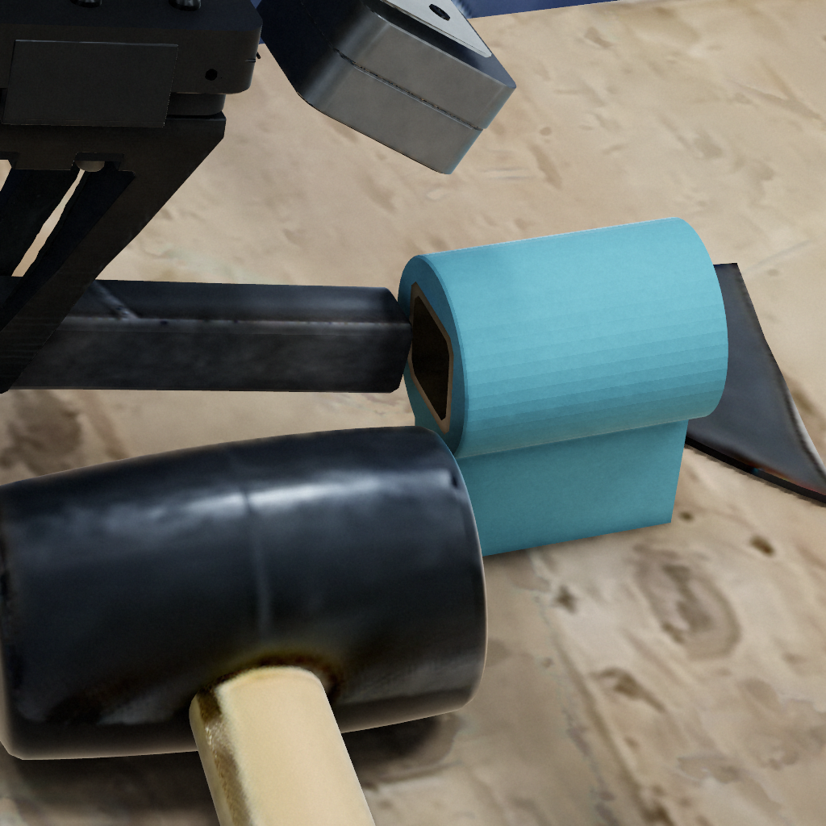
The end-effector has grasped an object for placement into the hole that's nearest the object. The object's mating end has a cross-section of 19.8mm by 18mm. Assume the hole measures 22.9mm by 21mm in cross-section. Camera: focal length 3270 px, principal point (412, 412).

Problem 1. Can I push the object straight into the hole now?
No. Swing the object's rear end 9° toward the bottom of the picture and 7° away from the viewer, pivoting on its leading end. Shift the object 5.1 mm toward the bottom of the picture and 12.3 mm toward the viewer. Then push it straight in.
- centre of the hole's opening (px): (430, 358)
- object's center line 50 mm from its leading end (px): (177, 337)
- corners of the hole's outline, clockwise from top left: (415, 289), (450, 347), (445, 427), (410, 368)
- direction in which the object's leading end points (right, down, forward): [0.91, 0.00, 0.40]
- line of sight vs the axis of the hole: 73°
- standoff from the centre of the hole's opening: 3.7 mm
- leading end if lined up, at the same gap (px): (413, 360)
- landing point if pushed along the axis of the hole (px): (409, 337)
